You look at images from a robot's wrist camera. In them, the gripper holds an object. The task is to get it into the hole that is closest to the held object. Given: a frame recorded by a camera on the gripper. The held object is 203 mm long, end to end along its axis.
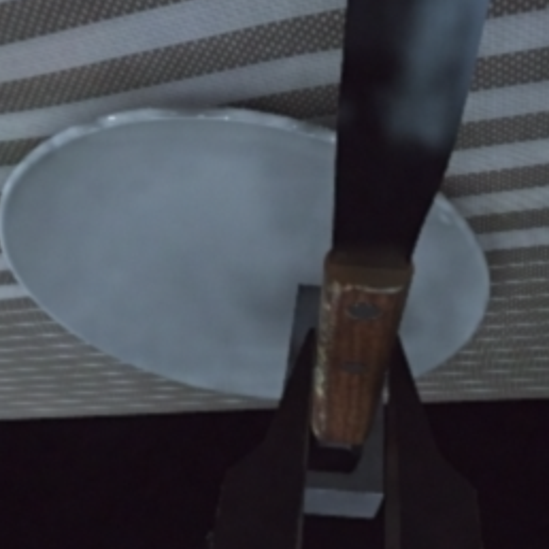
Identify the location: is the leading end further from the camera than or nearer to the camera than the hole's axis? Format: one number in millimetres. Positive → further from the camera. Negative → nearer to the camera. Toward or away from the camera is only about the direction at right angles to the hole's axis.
-0.3

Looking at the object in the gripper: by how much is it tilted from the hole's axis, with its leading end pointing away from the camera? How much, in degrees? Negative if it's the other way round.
4.6

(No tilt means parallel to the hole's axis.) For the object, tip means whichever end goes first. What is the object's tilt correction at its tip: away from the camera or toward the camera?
The tip needs 4.6° toward the camera.

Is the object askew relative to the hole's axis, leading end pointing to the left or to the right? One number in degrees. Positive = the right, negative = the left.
-0.1

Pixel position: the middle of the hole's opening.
(328, 446)

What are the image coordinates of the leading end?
(341, 424)

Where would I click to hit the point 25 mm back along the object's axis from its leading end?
(346, 399)

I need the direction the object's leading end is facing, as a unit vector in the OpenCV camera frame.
[-0.07, 0.62, 0.78]

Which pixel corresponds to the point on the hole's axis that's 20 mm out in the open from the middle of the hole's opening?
(331, 425)

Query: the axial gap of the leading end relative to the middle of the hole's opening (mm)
23.3

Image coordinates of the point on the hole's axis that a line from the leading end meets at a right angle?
(331, 422)

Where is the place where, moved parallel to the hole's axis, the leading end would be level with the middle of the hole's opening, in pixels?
(338, 448)
